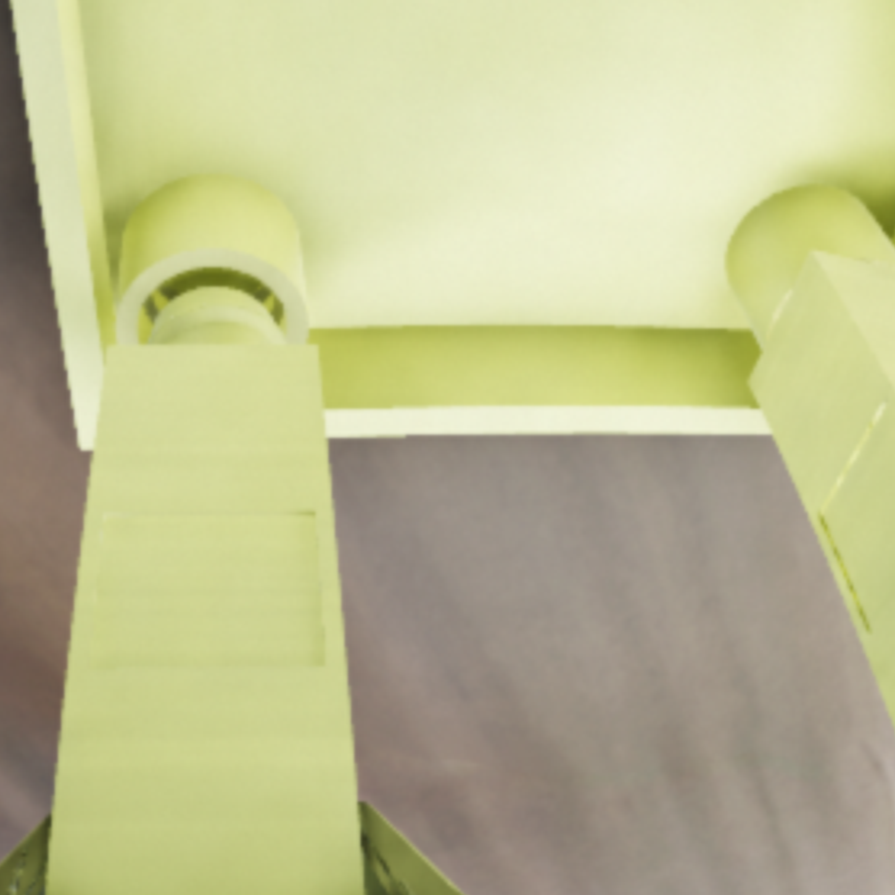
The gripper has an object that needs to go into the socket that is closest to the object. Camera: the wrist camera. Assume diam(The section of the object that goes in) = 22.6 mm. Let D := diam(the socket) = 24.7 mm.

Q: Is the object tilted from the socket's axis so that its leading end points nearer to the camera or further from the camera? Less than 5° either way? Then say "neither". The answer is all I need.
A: neither
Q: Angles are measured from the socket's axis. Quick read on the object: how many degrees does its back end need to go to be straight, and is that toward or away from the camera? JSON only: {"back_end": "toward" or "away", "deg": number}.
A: {"back_end": "away", "deg": 3}
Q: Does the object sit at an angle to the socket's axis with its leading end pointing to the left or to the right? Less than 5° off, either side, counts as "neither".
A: neither
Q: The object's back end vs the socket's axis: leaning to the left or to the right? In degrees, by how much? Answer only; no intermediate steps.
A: left, 1°
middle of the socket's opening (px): [212, 329]
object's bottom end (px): [213, 337]
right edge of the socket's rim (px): [287, 328]
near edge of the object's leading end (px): [213, 283]
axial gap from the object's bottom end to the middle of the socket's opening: 3.0 mm
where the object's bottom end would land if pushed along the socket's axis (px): [213, 327]
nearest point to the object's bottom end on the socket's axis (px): [212, 339]
